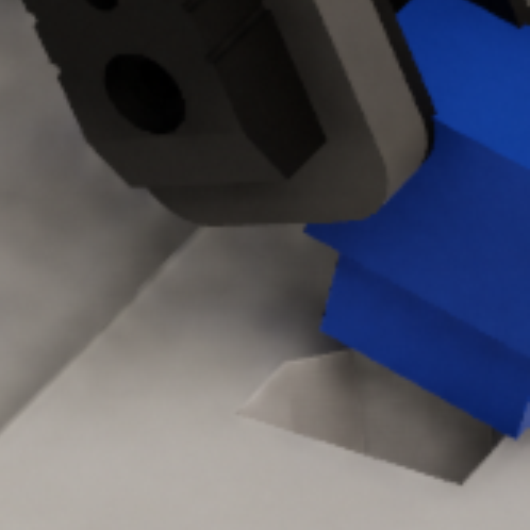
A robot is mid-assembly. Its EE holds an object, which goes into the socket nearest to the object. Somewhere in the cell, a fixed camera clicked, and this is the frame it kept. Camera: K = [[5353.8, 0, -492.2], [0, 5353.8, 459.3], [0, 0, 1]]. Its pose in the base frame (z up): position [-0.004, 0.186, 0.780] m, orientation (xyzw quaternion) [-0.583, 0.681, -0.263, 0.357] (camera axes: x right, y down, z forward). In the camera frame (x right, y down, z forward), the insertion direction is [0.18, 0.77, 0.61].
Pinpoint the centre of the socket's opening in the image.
[384, 407]
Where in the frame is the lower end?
[445, 353]
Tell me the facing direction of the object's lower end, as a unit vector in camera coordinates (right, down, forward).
[-0.06, 0.66, 0.75]
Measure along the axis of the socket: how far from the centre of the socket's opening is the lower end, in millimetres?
2.9 mm
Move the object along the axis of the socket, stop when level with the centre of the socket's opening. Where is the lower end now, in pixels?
[448, 384]
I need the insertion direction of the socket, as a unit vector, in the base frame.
[0.00, 0.00, -1.00]
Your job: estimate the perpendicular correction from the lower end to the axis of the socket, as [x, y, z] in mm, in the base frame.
[-1.3, 4.9, 0.0]
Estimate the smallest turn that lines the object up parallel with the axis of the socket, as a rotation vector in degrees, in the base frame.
[-13, 11, 0]
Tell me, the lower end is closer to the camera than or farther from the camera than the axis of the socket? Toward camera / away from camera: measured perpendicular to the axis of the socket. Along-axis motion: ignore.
farther
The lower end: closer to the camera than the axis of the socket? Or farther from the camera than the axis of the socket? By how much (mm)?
2.0 mm farther
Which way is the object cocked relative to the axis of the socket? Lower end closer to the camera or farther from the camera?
farther
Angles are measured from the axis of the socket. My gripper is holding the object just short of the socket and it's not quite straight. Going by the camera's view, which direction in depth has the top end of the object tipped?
Toward the camera
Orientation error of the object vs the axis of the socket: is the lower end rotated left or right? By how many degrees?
14 degrees left
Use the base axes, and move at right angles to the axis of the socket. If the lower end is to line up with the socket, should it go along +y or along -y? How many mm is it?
4.9 mm +y
